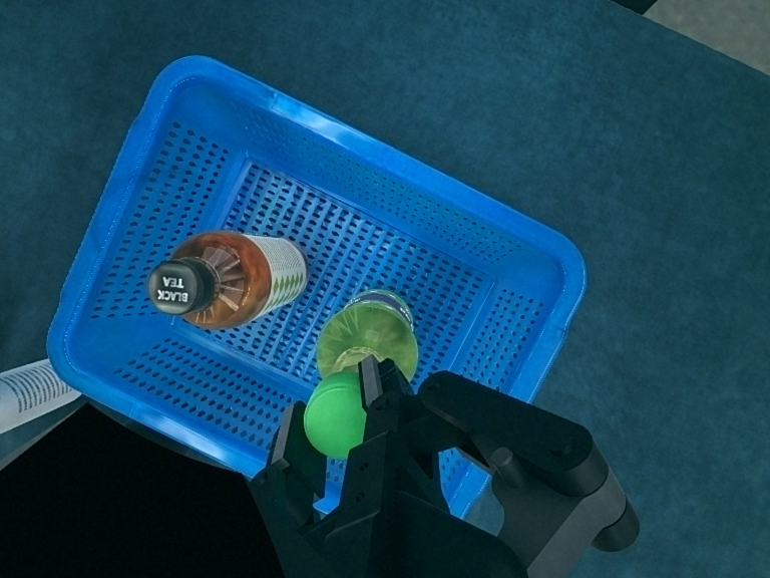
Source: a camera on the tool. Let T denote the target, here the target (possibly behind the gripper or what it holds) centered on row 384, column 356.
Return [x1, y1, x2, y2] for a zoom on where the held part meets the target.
[280, 310, 430, 460]
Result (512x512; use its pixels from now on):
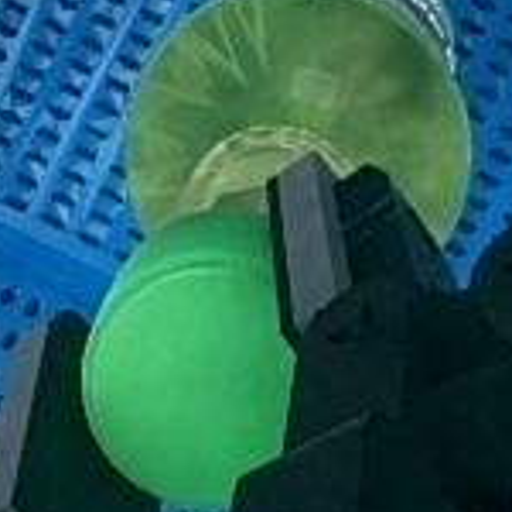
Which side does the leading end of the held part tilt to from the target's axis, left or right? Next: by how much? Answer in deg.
0°
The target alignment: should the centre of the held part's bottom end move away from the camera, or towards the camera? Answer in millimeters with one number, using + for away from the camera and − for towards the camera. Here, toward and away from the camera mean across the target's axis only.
2.7
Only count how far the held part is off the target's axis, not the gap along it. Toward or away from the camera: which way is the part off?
Toward the camera
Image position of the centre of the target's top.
[262, 255]
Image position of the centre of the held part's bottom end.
[230, 330]
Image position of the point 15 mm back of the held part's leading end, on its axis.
[213, 376]
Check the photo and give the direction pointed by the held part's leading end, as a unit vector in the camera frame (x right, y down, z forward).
[0.04, -0.07, 1.00]
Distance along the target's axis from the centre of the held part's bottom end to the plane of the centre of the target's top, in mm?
38.2 mm
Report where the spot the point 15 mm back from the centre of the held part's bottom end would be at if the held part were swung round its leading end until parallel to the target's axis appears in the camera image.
[213, 378]
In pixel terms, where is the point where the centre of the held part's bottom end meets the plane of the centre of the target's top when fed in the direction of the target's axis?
[263, 237]
